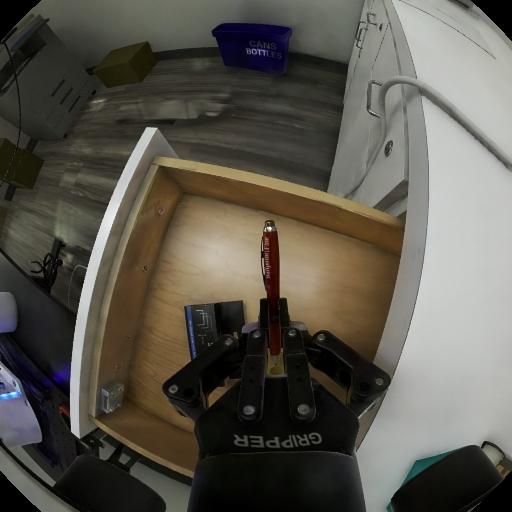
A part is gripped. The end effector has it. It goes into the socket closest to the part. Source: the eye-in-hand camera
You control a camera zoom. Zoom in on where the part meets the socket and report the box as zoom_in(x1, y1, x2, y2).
zoom_in(220, 300, 320, 400)
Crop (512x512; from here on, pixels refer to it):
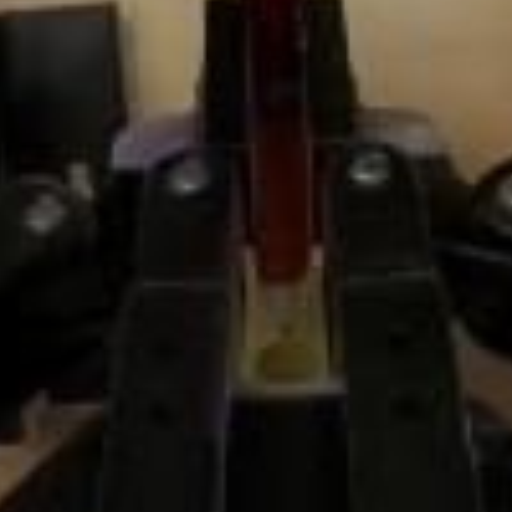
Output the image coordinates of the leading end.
[285, 332]
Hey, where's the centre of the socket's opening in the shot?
[288, 367]
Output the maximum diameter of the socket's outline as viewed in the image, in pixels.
71
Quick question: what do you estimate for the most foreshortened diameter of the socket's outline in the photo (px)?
56
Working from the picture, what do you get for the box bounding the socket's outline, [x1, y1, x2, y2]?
[252, 339, 323, 396]
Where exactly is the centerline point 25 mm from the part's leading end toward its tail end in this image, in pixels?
[281, 226]
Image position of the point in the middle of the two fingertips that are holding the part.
[275, 34]
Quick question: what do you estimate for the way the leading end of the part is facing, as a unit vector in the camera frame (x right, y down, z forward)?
[0.06, 0.97, 0.22]
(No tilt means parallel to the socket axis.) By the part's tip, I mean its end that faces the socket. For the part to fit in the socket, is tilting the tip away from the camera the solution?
Yes
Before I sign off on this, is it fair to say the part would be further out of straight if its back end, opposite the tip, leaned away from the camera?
Yes
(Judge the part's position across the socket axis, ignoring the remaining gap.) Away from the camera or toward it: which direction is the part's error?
Away from the camera.
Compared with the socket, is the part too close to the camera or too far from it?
Too far
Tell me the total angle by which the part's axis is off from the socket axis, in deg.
14
